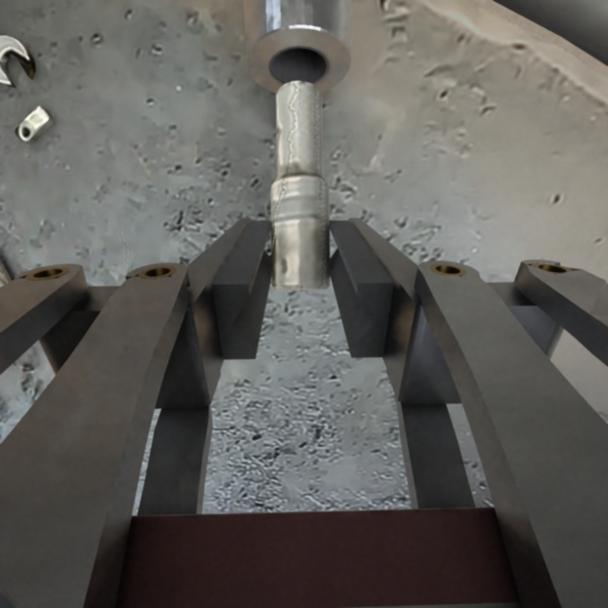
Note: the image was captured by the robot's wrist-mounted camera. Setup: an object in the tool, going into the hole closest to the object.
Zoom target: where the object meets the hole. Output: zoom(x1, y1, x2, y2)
zoom(60, 0, 420, 360)
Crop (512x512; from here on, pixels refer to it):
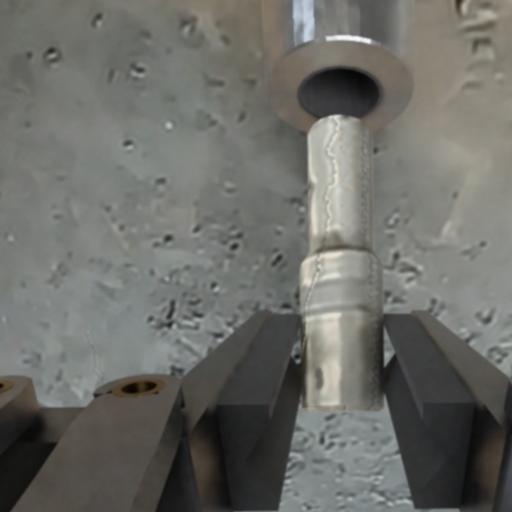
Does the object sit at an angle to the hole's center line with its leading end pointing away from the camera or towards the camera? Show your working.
If it were straight, the object would be seen about 62° from end-on
It's seen about 57° from end-on
Its tail end leans 62 - 57 = 5° towards the camera, so its leading end points away from the camera
Answer: Away
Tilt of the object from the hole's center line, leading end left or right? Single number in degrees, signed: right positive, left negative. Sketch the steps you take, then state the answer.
Leading end at (340, 137)
50 mm back along its center line: (342, 320)
If it were straight, that would be at (344, 323)
The difference has a component of 2.4 px left
At about 3.55 px/mm, that's 2.4 / 3.55 = 0.7 mm
Its tail end leans asin(0.7 / 50) = 1° that way, so its leading end points right
Answer: +1
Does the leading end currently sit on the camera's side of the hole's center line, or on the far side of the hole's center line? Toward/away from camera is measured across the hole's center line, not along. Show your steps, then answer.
Leading end at (340, 137), hole at (340, 96)
Gap along the axis ≈ 8.7 mm
Pushed straight in, it lands at (339, 102)
Its miss has a component of 5.6 px away from the camera
Scale that way ≈ 2.42 px/mm
Offset = 5.6 / 2.42 = 2.3 mm
Answer: Far side
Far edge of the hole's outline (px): (340, 120)
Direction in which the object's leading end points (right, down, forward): [-0.01, -1.00, -0.02]
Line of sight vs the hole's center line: 59°
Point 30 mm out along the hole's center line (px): (343, 215)
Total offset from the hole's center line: 2.3 mm
